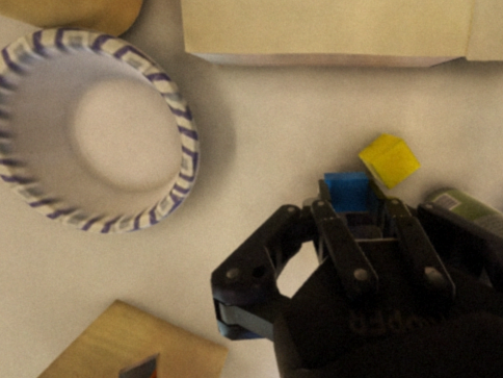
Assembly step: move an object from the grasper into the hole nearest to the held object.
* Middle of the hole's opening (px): [368, 218]
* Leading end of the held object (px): [344, 207]
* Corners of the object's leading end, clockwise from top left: [324, 203], [362, 201], [367, 211], [325, 213]
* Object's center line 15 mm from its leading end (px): [345, 191]
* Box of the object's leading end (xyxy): [324, 201, 367, 213]
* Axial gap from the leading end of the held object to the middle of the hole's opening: 12 mm
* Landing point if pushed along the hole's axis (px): [344, 219]
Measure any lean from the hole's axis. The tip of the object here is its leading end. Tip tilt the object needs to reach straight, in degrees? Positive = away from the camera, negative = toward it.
-4°
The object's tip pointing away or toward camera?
away
